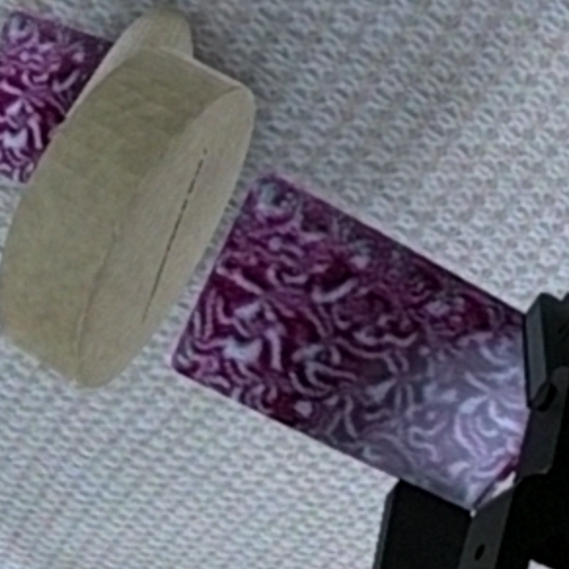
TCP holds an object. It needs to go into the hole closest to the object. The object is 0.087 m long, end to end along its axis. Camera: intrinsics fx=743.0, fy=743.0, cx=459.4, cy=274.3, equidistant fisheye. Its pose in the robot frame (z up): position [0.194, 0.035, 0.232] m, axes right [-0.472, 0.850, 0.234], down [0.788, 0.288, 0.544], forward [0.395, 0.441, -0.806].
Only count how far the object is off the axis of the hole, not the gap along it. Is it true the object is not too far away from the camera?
Yes
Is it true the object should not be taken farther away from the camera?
No
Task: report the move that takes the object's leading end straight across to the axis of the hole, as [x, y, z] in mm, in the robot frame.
[16.0, 11.2, -27.9]
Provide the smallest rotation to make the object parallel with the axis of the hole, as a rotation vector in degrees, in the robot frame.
[5, -1, 3]
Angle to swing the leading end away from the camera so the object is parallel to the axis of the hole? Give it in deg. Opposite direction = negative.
6.3
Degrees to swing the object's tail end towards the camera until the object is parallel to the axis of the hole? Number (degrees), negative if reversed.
6.3
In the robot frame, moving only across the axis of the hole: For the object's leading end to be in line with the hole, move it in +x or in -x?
+x
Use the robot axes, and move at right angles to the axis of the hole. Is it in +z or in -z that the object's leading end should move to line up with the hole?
-z
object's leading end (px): (209, 274)
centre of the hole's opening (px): (171, 241)
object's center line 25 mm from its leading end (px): (307, 327)
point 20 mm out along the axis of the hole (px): (234, 276)
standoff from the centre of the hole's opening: 20.2 mm
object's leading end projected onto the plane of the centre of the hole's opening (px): (134, 232)
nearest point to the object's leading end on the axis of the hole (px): (234, 277)
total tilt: 6.3 deg
